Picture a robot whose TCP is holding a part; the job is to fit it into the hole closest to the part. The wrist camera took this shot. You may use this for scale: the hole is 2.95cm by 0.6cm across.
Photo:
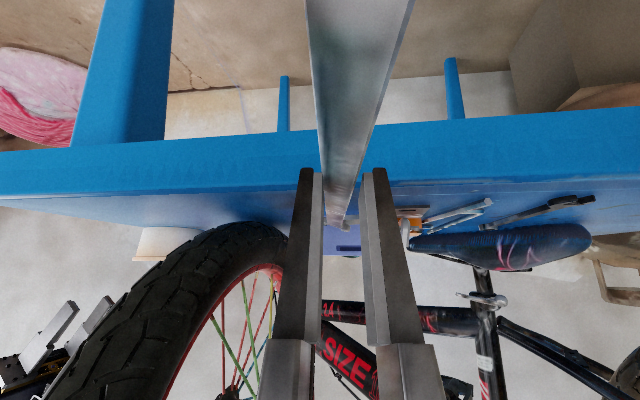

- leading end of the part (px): [334, 226]
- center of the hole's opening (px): [350, 248]
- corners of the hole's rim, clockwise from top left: [336, 245], [363, 245], [364, 251], [336, 251]
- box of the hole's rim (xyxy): [336, 245, 364, 251]
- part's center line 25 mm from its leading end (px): [334, 222]
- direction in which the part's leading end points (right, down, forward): [0.04, 0.22, 0.98]
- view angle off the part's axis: 6.5°
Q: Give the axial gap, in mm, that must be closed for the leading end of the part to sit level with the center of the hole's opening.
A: Hard to tell from nearly end-on: about 41 to 69 mm. A side view would help.
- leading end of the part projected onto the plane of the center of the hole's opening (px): [339, 231]
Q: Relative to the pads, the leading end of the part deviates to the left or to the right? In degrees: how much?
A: 0.3° left
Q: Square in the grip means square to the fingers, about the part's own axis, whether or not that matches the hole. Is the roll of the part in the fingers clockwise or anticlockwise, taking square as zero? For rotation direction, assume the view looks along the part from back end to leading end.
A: clockwise
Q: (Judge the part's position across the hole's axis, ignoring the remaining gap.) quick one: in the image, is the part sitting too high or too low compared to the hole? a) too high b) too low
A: a
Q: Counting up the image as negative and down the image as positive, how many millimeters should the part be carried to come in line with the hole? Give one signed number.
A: +18 mm
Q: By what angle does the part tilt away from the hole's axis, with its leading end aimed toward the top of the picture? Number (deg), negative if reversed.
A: 1.1
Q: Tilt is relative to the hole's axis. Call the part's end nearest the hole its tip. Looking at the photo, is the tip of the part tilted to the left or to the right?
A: To the left.
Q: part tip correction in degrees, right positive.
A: 7.5
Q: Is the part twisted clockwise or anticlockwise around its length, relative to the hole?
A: clockwise
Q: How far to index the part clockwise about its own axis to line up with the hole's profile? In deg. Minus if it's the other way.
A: -17.3
